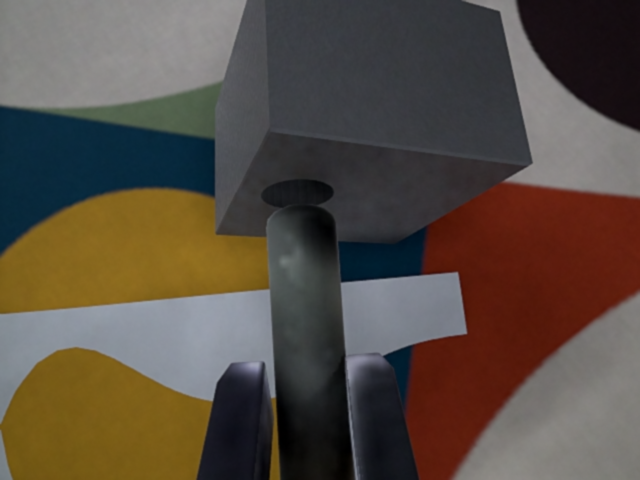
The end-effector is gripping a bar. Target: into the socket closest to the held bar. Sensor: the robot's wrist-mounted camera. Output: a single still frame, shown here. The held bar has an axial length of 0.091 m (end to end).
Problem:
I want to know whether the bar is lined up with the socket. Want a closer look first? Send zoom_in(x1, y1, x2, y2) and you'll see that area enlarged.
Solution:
zoom_in(110, 90, 500, 480)
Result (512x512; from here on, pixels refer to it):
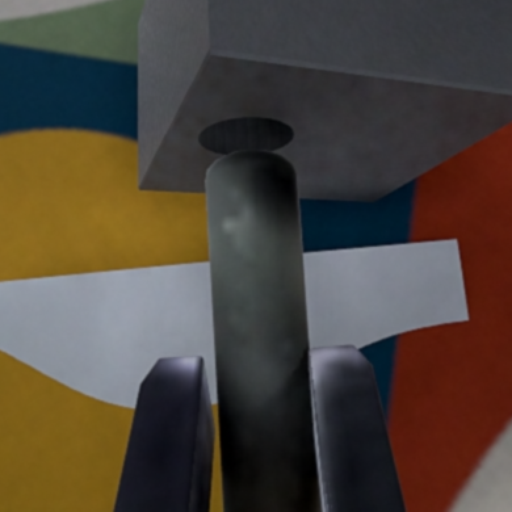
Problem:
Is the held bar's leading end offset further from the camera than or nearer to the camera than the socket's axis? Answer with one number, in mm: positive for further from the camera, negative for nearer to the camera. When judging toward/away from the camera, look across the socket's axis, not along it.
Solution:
-2
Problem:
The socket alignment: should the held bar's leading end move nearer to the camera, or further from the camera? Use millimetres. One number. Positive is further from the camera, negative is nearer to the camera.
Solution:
2
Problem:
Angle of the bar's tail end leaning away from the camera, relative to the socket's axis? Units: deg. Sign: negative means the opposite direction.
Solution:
10.6
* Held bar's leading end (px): (249,150)
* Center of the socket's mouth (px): (246,137)
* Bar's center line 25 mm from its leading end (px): (258,300)
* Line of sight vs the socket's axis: 67.4°
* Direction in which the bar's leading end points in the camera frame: [-0.07, -0.99, 0.11]
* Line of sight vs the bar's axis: 79.1°
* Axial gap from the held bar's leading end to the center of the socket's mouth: 3 mm
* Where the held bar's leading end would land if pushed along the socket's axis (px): (248,133)
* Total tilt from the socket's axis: 10.6°
